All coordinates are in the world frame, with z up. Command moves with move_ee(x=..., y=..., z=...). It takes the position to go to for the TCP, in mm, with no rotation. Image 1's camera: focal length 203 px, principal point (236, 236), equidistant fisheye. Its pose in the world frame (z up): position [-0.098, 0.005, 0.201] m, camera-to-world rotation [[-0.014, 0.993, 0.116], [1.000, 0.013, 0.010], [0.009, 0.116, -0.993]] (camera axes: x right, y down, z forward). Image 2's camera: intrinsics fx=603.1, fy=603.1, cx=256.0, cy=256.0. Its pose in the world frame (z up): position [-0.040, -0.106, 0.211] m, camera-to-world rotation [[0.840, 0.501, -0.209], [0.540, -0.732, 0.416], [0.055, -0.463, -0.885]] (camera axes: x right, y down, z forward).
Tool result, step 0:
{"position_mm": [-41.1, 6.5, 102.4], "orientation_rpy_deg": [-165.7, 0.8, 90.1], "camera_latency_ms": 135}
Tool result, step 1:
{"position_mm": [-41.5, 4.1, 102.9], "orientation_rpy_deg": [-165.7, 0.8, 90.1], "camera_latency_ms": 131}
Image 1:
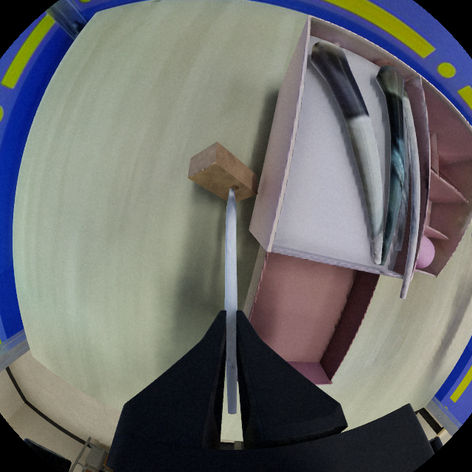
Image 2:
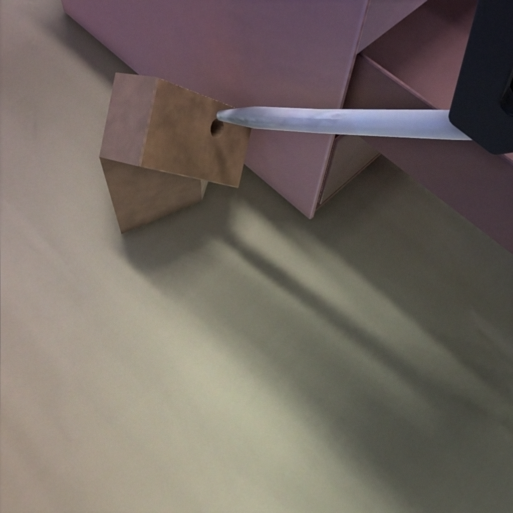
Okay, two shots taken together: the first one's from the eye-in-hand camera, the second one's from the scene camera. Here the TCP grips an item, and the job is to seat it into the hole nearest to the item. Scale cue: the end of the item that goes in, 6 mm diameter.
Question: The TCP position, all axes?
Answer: [-41.5, 4.1, 102.9]
